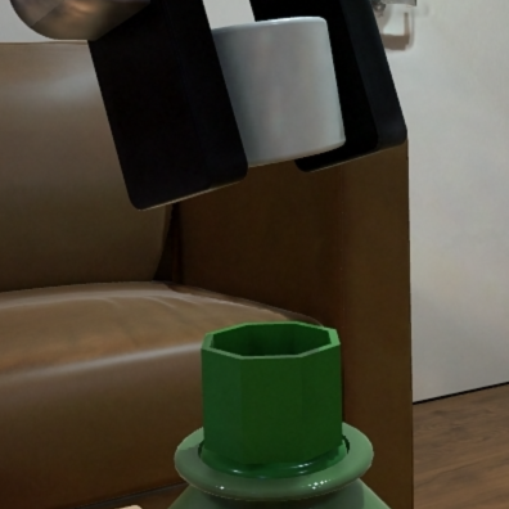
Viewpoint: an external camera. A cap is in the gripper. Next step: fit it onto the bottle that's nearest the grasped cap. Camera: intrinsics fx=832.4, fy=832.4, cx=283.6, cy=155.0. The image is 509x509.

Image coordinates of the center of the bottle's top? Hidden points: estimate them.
(270, 338)
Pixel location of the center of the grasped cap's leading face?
(254, 159)
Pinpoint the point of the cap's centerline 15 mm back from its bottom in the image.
(239, 67)
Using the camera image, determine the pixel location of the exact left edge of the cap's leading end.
(163, 174)
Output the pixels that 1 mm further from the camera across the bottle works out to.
1.6
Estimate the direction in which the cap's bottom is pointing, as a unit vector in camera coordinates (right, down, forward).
[0.16, 0.98, 0.07]
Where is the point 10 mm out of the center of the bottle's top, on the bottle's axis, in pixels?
(269, 280)
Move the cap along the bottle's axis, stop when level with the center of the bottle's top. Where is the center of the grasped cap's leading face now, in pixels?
(260, 347)
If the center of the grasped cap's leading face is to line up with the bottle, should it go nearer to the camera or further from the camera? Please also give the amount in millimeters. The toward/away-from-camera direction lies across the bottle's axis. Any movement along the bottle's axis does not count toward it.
5.4 mm further
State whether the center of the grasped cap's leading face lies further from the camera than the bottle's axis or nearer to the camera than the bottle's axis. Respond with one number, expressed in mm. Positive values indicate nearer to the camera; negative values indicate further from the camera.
5.4
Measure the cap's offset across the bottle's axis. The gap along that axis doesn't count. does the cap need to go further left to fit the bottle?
no
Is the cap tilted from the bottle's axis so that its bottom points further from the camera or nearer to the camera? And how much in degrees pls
1 degree further
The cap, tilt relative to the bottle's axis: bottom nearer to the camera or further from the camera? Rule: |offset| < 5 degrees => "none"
none
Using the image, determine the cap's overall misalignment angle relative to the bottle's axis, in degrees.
8
